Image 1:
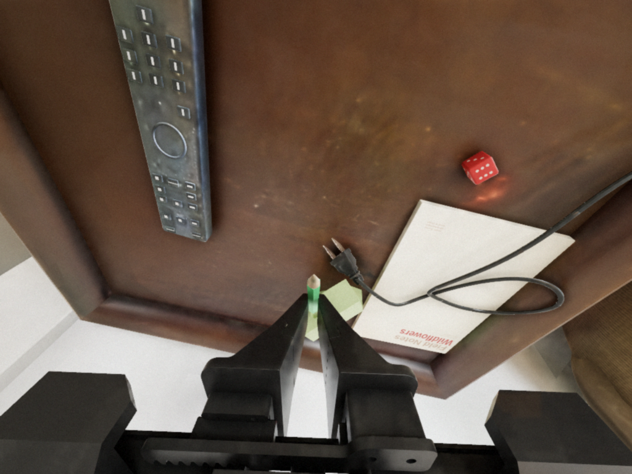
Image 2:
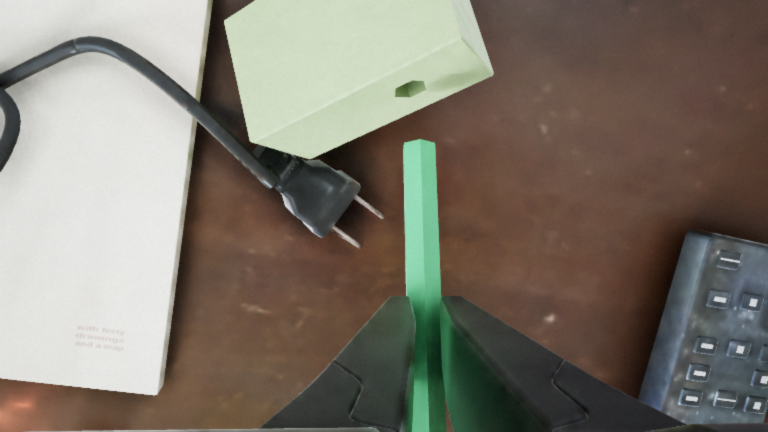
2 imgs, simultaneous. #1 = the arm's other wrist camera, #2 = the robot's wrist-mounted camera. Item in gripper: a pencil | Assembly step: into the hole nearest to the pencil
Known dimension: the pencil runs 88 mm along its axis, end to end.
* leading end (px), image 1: [313, 308]
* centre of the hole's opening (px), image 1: [314, 313]
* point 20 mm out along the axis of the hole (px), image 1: [309, 307]
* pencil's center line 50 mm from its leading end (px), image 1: [313, 294]
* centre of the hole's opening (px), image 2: [411, 89]
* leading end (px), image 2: [418, 146]
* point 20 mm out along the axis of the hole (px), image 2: [434, 169]
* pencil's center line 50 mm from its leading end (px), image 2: [425, 378]
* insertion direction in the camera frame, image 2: [-0.25, -0.94, 0.21]
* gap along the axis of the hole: 13.7 mm
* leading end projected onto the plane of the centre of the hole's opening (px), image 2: [403, 91]
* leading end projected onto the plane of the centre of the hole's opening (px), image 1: [317, 313]
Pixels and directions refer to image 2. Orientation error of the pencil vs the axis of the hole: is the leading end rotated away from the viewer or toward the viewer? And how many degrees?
away, 7°
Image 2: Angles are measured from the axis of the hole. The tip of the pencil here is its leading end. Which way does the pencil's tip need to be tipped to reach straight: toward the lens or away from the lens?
Toward the lens, by 7°.
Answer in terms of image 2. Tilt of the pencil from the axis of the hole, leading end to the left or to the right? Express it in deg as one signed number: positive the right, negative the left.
+13
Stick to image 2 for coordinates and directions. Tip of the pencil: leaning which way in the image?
Right
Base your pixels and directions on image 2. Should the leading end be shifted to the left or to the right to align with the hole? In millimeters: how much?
right, 1.9 mm
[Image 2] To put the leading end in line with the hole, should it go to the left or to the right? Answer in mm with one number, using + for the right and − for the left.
+1.9
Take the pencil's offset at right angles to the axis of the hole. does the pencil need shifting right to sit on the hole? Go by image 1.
no
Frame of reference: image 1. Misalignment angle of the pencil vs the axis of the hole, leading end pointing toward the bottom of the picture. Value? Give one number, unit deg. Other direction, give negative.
-5
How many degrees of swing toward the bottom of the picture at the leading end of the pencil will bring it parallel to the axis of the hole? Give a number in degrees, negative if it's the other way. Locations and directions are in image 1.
+5
